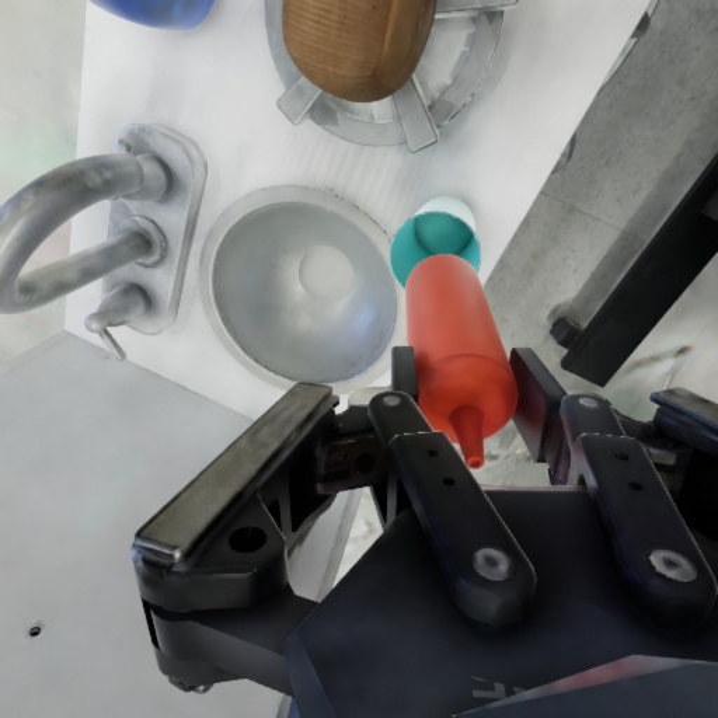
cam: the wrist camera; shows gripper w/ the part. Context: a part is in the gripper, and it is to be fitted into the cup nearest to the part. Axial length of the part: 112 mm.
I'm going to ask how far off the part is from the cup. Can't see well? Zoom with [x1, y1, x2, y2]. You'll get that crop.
[280, 150, 620, 490]
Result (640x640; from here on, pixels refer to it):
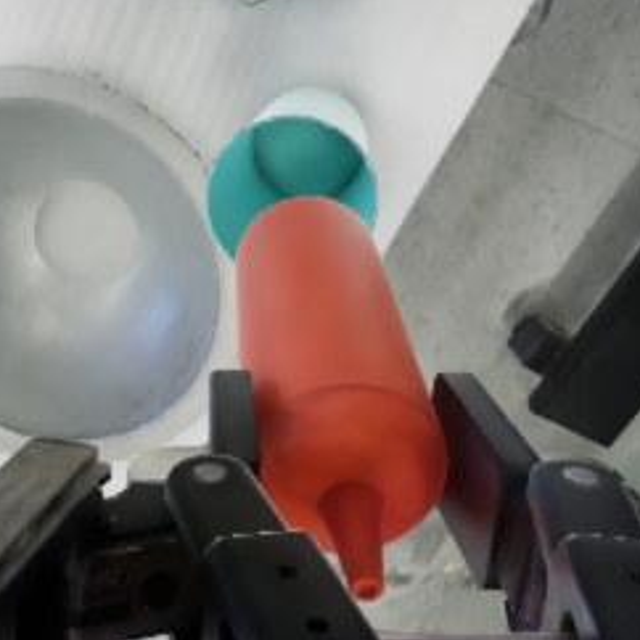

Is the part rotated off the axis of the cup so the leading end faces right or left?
Left

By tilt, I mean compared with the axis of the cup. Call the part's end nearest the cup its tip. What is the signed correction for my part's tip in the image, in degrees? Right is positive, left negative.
10°

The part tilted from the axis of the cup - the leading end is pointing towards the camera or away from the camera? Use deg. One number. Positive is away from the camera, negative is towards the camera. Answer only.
-3

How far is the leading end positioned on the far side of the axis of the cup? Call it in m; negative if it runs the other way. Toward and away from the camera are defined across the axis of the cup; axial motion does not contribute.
0.0011

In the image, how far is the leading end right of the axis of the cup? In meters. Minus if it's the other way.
0.0078

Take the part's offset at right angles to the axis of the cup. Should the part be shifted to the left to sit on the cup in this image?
Yes

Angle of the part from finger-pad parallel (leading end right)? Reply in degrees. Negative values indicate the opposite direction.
1
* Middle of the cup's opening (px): (289,203)
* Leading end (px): (304,259)
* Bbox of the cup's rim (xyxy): [207, 119, 374, 281]
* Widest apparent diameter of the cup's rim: 168 px
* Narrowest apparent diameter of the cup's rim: 162 px
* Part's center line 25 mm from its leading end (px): (313,307)
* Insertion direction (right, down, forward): [0.23, -0.47, 0.85]
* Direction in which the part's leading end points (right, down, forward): [0.06, -0.55, 0.83]
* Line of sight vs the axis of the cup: 17°
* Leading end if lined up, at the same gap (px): (275,247)
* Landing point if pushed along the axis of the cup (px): (315,214)
